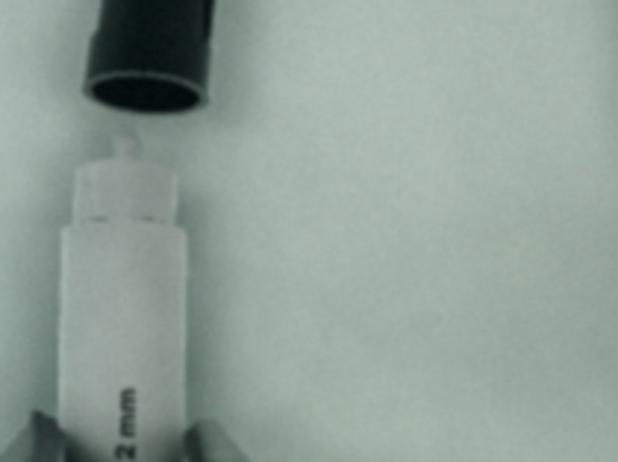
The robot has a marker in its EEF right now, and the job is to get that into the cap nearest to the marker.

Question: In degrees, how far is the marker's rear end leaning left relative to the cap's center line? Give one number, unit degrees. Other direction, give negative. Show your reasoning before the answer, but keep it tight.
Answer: Leading end at [128, 133]
30 mm back along its center line: [124, 366]
If it were straight, that would be at [107, 365]
The difference has a component of 17.8 px right
At about 8.06 px/mm, that's 17.8 / 8.06 = 2.2 mm
Its rear end leans asin(2.2 / 30) = 4° that way, so its leading end points left
Final answer: -4
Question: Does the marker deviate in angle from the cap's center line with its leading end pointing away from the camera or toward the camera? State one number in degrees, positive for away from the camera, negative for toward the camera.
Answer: +1
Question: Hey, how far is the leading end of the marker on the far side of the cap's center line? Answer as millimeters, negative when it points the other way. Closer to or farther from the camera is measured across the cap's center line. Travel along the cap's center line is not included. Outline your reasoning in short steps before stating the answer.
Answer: Leading end at [128, 133], cap at [145, 94]
Gap along the axis ≈ 5.2 mm
Pushed straight in, it lands at [132, 94]
Its miss has a component of 0.3 px away from the camera
Scale that way ≈ 2.55 px/mm
Offset = 0.3 / 2.55 = 0.1 mm
Final answer: +0.1
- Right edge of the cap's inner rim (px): [200, 99]
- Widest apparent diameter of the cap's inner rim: 109 px
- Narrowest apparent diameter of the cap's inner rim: 36 px
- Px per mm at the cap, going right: 7.8
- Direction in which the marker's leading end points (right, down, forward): [0.02, -0.99, 0.16]
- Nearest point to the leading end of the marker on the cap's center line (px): [142, 134]
